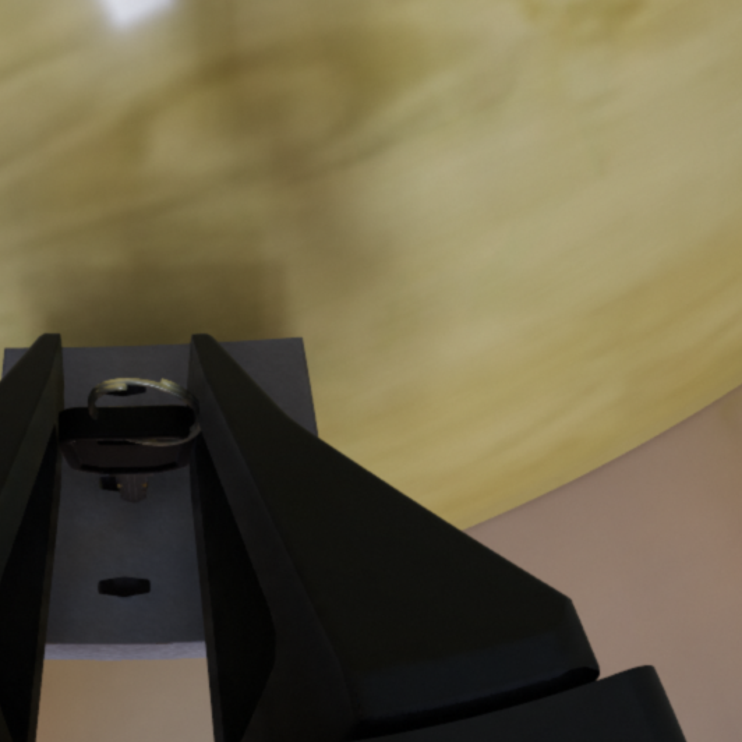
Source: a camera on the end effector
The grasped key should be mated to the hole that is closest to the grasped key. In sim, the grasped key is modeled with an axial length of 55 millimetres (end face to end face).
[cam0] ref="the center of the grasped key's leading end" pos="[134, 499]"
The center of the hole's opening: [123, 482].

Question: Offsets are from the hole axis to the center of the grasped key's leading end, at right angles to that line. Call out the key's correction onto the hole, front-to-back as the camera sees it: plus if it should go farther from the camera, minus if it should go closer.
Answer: +4.7 mm
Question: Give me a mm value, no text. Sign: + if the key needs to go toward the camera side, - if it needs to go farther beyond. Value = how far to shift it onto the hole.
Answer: -4.7
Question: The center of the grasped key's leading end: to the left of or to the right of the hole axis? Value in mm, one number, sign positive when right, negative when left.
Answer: 1.6
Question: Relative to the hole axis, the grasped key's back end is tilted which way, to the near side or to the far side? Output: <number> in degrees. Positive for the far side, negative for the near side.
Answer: -2
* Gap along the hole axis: 1.8 mm
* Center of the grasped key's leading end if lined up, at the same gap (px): [123, 479]
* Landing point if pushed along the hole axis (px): [134, 502]
